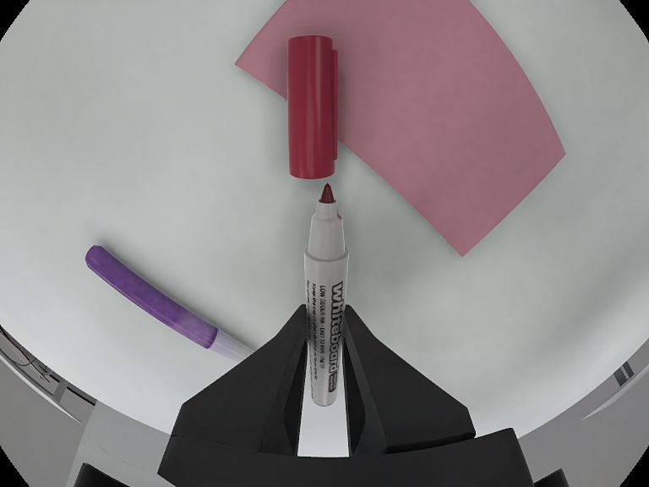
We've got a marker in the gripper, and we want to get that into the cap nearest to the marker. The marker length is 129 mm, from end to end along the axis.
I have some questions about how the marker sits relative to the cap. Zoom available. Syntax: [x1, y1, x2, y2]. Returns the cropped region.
[270, 150, 390, 270]
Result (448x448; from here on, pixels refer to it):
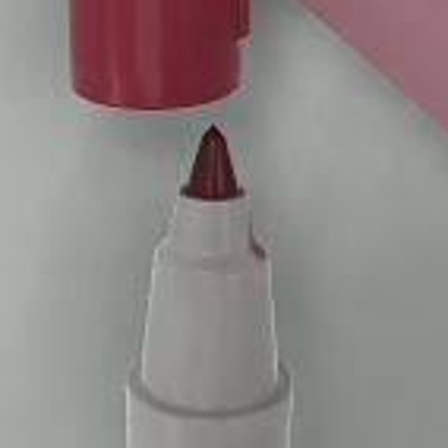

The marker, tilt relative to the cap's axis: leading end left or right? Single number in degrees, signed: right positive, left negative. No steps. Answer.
1

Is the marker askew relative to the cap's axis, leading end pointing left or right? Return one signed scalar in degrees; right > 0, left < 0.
1

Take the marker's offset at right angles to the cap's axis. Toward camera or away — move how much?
4.3 mm away from the camera.

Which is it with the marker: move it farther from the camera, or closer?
Move it farther from the camera, 4.3 mm.

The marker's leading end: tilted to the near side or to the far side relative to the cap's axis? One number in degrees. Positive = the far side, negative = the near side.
7

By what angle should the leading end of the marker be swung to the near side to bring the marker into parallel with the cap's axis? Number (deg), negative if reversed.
7
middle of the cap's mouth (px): (156,82)
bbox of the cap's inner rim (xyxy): [80, 60, 232, 107]
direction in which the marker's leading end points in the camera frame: [0.01, -0.89, -0.46]
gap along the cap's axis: 0.25 cm
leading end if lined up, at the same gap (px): (157,107)
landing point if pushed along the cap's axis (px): (213,97)
